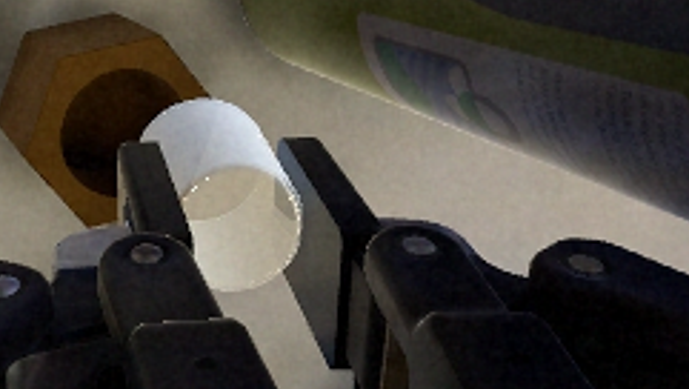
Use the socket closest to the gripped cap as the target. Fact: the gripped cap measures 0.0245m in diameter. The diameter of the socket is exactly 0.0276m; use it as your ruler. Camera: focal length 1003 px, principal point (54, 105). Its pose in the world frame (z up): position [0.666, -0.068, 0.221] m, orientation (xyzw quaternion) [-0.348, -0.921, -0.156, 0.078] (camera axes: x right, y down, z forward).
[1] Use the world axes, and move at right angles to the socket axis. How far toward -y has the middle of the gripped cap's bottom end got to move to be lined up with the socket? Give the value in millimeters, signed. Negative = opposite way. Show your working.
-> Move to the right ≈ -6.2 mm, along [-0.77, 0.64, 0.00]
Move toward the bottom of the picture ≈ 0.9 mm, along [0.64, 0.77, 0.00]
y: -6.2 × 0.64 + 0.9 × 0.77 = -3.3 mm
Answer: 3.3
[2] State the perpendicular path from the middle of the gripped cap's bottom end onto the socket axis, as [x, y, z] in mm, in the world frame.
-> [5.4, -3.3, 0.0]
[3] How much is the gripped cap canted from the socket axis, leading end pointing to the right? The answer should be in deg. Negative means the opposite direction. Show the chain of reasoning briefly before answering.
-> Leading end at (200, 162)
30 mm back along its center line: (234, 225)
If it were straight, that would be at (275, 217)
The difference has a component of 38.4 px to the left
At about 5.9 px/mm, that's 38.4 / 5.9 = 6.5 mm
Its rear end leans asin(6.5 / 30) = 13° that way, so its leading end points to the right
Answer: 13
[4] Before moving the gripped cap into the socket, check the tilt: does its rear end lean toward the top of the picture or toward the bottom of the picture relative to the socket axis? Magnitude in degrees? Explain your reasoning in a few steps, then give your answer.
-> Leading end at (200, 162)
30 mm back along its center line: (234, 225)
If it were straight, that would be at (275, 217)
The difference has a component of 6.6 px toward the bottom of the picture
At about 6.04 px/mm, that's 6.6 / 6.04 = 1.1 mm
Its rear end leans asin(1.1 / 30) = 2° that way, so its leading end points toward the top of the picture
Answer: Down, 2 deg
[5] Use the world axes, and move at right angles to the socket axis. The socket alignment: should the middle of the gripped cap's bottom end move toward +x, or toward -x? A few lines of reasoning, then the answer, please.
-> Move to the right ≈ -6.2 mm, along [-0.77, 0.64, 0.00]
Move toward the bottom of the picture ≈ 0.9 mm, along [0.64, 0.77, 0.00]
x: -6.2 × -0.77 + 0.9 × 0.64 = 5.4 mm
Answer: +x
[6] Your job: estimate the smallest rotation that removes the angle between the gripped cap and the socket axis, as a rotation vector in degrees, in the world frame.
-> [-6, -11, 0]
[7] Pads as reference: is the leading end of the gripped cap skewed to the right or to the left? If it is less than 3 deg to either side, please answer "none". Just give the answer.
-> none
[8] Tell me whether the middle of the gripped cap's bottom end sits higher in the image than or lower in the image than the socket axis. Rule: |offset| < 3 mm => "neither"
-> neither
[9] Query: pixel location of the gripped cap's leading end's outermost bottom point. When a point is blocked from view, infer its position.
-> (197, 224)
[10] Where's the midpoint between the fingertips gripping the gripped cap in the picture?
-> (214, 188)
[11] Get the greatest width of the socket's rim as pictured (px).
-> 133 px
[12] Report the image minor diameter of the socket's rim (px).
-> 121 px
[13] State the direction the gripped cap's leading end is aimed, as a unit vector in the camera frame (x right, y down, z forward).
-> [-0.04, -0.28, 0.96]
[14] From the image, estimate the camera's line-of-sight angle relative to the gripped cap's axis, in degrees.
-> 22 deg
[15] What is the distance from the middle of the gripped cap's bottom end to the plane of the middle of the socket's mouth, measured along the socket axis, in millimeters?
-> 25.2 mm
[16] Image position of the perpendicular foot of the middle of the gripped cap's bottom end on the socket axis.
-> (168, 169)
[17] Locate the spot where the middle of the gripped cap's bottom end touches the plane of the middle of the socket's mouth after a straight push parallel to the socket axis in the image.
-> (153, 127)
